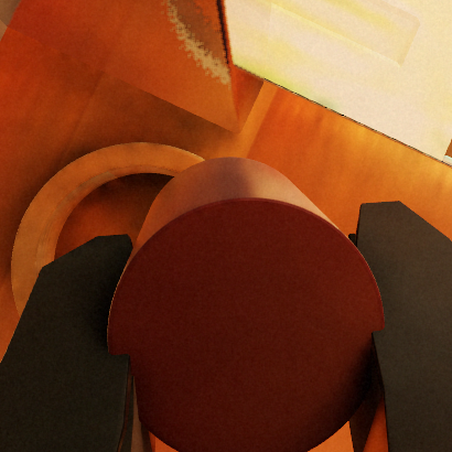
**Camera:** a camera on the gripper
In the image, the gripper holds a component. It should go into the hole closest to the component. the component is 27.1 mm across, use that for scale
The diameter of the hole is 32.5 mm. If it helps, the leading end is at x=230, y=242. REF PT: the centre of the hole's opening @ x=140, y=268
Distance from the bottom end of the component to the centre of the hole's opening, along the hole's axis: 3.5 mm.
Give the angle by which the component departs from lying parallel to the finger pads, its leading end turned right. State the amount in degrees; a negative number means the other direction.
0
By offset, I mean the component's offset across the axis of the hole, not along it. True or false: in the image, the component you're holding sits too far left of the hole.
False
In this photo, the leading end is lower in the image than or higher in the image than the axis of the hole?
Higher
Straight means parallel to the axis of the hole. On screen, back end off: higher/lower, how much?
Lower, 9°
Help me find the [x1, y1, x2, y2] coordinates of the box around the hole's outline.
[35, 166, 242, 371]
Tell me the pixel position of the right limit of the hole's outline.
x=244, y=267
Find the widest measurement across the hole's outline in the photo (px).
210 px
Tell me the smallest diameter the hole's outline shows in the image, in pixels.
204 px
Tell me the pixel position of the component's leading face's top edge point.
x=231, y=156
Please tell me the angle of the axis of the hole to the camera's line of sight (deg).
5°
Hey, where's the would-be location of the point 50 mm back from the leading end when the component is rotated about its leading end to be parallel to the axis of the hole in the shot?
x=242, y=250
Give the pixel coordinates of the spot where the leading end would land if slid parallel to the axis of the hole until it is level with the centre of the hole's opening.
x=229, y=242
